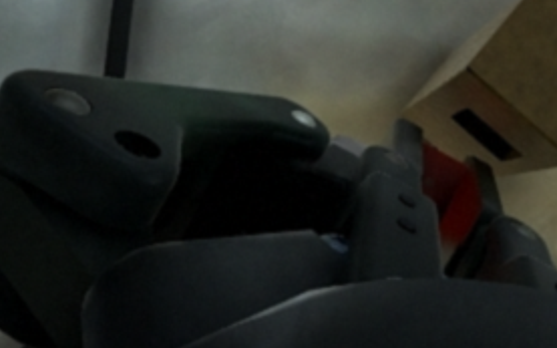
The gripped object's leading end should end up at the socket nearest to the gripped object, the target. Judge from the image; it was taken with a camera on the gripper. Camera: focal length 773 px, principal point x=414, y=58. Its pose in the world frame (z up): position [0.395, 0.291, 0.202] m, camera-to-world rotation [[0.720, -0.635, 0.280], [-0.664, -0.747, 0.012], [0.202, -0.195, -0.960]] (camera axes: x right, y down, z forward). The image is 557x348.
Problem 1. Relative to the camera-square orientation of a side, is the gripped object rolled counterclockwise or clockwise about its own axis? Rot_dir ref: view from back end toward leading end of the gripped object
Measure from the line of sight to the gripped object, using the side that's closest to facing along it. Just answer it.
Clockwise
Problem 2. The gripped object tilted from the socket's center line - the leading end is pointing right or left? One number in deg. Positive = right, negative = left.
-12
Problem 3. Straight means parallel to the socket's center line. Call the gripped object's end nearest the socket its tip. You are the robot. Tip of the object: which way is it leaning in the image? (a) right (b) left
b
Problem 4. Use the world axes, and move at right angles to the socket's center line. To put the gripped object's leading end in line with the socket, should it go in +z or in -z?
+z
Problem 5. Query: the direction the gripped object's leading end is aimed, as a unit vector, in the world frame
[0.94, 0.34, -0.03]
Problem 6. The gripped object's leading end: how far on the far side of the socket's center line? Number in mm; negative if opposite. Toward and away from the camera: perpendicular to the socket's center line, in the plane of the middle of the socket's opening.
+6.5
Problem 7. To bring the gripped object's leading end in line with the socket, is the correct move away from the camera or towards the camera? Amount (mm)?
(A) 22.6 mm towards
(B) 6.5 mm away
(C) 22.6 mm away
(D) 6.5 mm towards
D
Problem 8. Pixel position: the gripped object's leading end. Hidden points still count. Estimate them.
x=436, y=155
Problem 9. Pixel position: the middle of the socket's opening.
x=485, y=135
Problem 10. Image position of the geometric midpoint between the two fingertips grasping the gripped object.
x=423, y=175
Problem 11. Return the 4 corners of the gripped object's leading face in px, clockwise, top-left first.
x=401, y=143, x=414, y=135, x=474, y=168, x=456, y=173
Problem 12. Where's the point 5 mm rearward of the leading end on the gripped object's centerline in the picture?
x=427, y=173
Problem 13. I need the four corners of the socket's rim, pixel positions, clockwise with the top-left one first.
x=449, y=116, x=467, y=106, x=524, y=156, x=501, y=161
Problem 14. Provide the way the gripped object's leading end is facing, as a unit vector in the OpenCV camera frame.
[0.45, -0.84, 0.30]
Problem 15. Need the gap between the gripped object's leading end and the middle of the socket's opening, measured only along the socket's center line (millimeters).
9.8
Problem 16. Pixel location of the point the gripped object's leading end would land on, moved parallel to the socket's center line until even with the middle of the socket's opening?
x=460, y=124
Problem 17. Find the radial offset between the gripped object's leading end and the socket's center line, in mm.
8.9
